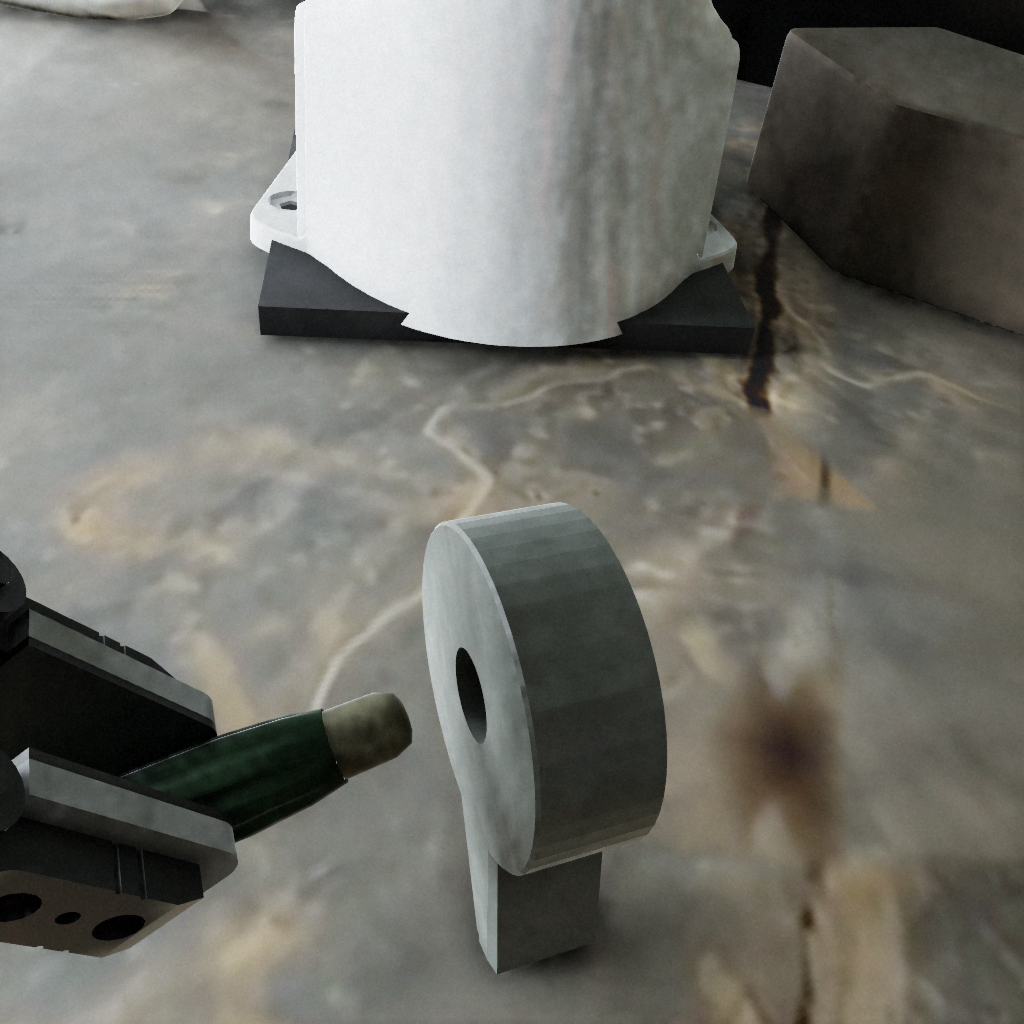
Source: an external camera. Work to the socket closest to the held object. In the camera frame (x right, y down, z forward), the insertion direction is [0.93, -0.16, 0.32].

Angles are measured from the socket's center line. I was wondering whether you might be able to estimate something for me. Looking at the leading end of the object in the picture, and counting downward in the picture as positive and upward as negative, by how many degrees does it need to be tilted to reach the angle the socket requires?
+8.8°
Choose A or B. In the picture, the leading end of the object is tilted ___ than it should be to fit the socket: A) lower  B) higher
B
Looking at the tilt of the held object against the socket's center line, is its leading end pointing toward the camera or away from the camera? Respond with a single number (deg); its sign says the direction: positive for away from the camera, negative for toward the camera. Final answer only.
-11.9
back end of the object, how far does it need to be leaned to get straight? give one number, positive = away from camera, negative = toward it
-11.9°
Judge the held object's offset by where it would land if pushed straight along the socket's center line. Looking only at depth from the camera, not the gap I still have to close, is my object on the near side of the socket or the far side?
It's on the far side.
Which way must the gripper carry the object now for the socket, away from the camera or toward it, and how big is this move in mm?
Toward the camera, 1.7 mm.
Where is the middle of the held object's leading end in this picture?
(408, 715)
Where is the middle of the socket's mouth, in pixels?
(470, 695)
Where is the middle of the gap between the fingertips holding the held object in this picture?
(147, 800)
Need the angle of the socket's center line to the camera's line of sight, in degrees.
76.0 degrees
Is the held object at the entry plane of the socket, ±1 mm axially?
No
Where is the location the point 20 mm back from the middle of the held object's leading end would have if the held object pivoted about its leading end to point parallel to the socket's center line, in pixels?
(283, 744)
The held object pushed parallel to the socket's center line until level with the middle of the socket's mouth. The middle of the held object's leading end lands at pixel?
(469, 701)
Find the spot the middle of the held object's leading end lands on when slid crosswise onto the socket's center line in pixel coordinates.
(408, 709)
